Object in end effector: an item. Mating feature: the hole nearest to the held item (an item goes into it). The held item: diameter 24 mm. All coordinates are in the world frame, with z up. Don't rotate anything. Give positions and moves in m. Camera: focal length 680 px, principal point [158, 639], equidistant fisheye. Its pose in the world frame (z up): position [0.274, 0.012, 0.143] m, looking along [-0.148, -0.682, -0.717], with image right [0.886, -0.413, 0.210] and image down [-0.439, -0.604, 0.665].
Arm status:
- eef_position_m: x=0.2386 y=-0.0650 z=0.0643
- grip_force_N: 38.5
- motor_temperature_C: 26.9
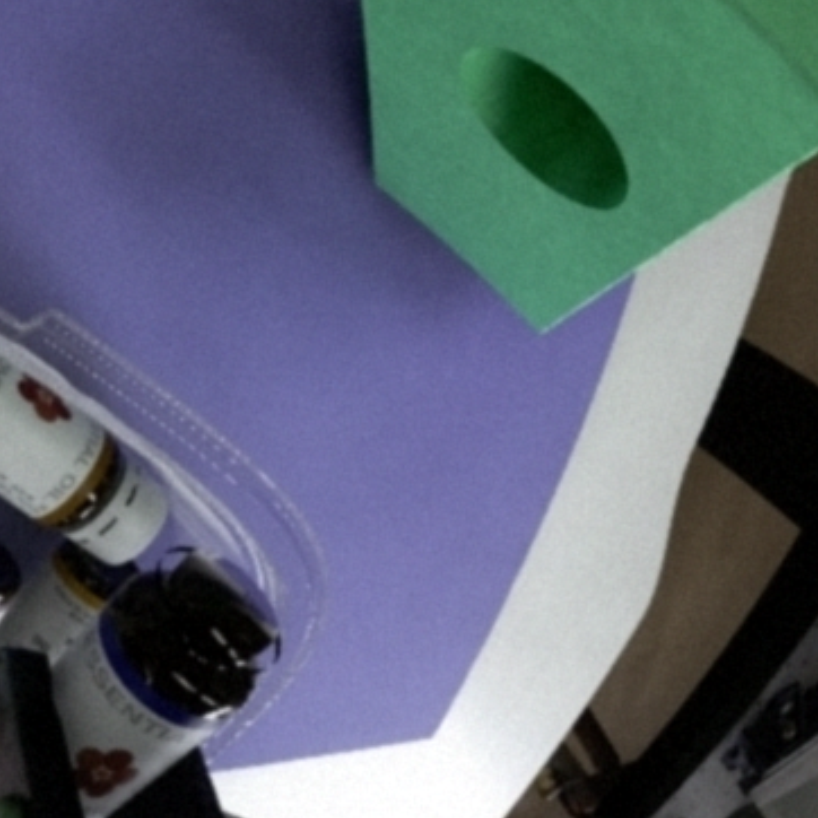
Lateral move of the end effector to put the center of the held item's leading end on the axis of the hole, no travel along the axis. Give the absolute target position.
x=0.2332 y=-0.0527 z=0.0601
